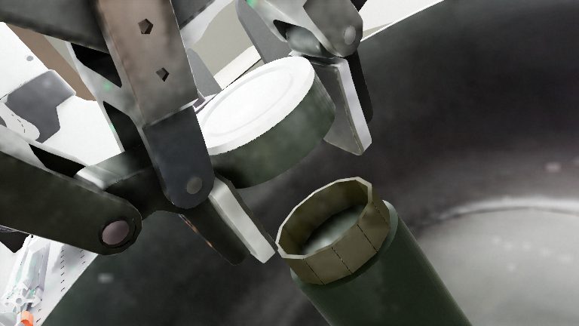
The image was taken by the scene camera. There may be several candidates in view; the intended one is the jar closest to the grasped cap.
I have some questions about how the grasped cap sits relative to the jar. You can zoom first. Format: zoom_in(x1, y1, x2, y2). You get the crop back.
zoom_in(150, 16, 460, 326)
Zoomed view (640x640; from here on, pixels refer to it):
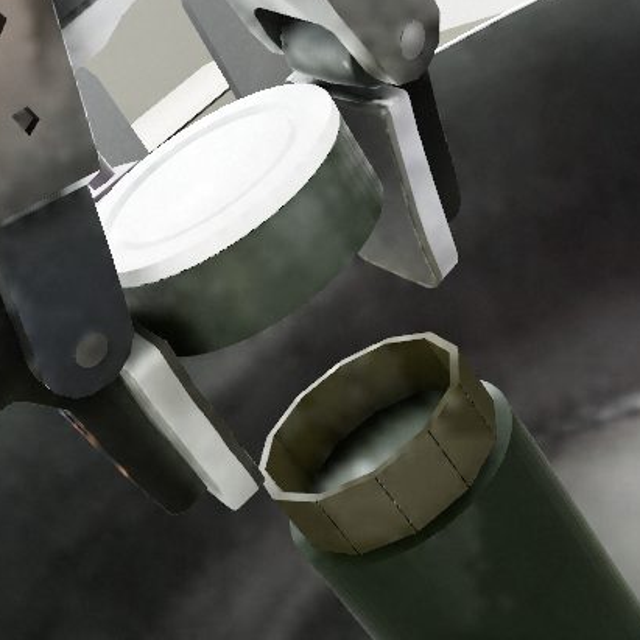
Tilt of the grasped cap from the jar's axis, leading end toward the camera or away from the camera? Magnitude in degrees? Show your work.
Leading end at (257, 254)
10 mm back along its center line: (218, 200)
If it were straight, that would be at (215, 198)
The difference has a component of 2.1 px toward the camera
At about 1.54 px/mm, that's 2.1 / 1.54 = 1.4 mm
Its upper end leans asin(1.4 / 10) = 8° that way, so its leading end points away from the camera
So: 8° away
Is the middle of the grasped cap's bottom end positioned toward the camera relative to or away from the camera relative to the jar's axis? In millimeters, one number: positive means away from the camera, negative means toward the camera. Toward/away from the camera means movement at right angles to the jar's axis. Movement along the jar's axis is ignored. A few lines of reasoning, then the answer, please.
Leading end at (257, 254), jar at (355, 411)
Gap along the axis ≈ 28.8 mm
Pushed straight on, it lands at (367, 400)
Its miss has a component of 0.4 px away from the camera
Scale that way ≈ 3.12 px/mm
Offset = 0.4 / 3.12 = 0.1 mm
So: 0.1
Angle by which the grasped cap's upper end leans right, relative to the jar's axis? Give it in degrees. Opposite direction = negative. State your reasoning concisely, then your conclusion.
Leading end at (257, 254)
10 mm back along its center line: (218, 200)
If it were straight, that would be at (215, 198)
The difference has a component of 1.7 px right
At about 7.34 px/mm, that's 1.7 / 7.34 = 0.2 mm
Its upper end leans asin(0.2 / 10) = 1° that way, so its leading end points left
So: 1
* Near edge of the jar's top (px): (393, 463)
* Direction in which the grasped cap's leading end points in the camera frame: [0.52, 0.72, 0.47]
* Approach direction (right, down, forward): [0.57, 0.75, 0.34]
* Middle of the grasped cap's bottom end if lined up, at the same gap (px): (243, 265)
